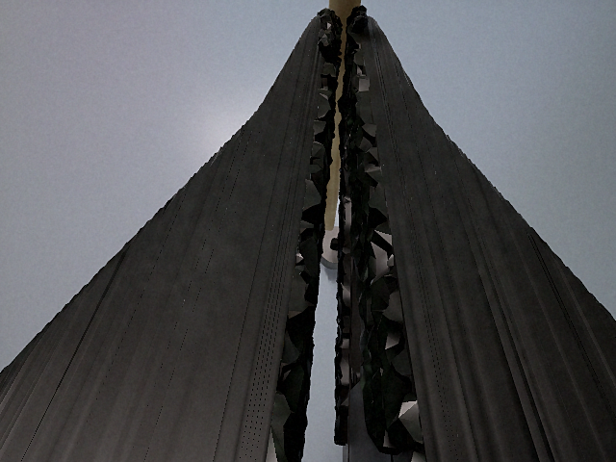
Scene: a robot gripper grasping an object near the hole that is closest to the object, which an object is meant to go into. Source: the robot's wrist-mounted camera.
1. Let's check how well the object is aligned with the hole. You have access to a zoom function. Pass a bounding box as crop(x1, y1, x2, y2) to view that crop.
crop(270, 200, 370, 300)
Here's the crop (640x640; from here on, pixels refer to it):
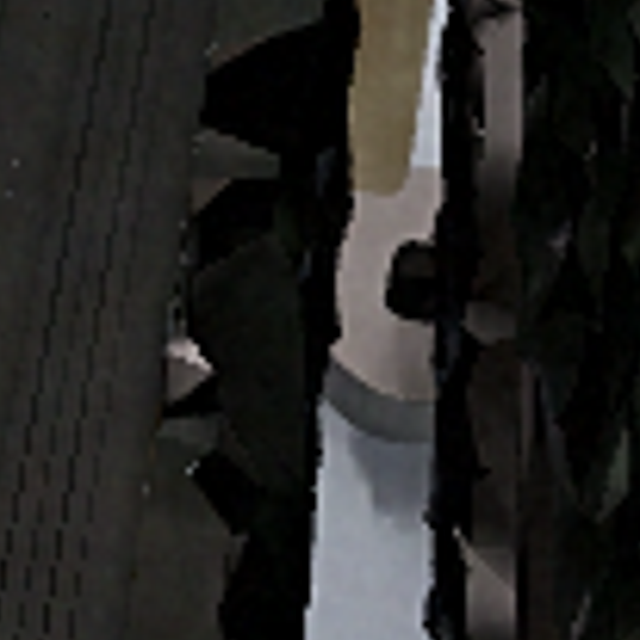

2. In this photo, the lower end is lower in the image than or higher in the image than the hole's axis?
Higher

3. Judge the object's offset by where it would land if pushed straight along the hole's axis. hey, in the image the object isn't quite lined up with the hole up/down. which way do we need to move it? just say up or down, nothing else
down
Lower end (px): (370, 154)
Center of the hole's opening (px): (428, 283)
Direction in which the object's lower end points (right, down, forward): [0.03, 0.19, 0.98]

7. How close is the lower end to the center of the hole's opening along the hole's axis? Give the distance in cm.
Hard to tell from nearly end-on: about 1.60 to 4.60 cm. A look from the side would help.
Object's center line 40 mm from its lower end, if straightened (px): (386, 37)
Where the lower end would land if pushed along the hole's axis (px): (359, 237)
